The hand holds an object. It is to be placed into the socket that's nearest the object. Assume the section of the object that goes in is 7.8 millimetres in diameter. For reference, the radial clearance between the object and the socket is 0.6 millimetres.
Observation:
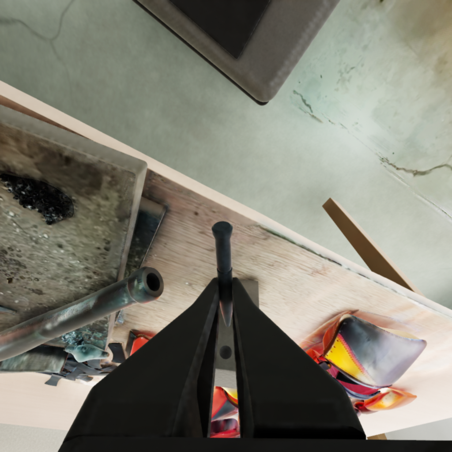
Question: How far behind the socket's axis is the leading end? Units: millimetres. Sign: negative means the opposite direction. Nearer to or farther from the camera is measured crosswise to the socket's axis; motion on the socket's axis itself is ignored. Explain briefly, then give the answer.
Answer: Leading end at [227, 324], socket at [225, 352]
Gap along the axis ≈ 29.4 mm
Pushed straight in, it lands at [226, 346]
Its miss has a component of 5.8 px away from the viewer
Scale that way ≈ 1.48 px/mm
Offset = 5.8 / 1.48 = 3.9 mm
Answer: 3.9
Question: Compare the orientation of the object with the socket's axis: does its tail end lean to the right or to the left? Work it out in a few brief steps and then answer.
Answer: Leading end at [227, 324]
50 mm back along its center line: [224, 271]
If it were straight, that would be at [231, 271]
The difference has a component of 6.8 px to the left
At about 1.98 px/mm, that's 6.8 / 1.98 = 3.4 mm
Its tail end leans asin(3.4 / 50) = 4° that way, so its leading end points to the right
Answer: left
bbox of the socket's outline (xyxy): [219, 345, 231, 359]
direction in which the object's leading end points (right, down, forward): [0.03, 0.82, 0.58]
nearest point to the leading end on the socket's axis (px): [227, 330]
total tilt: 4°
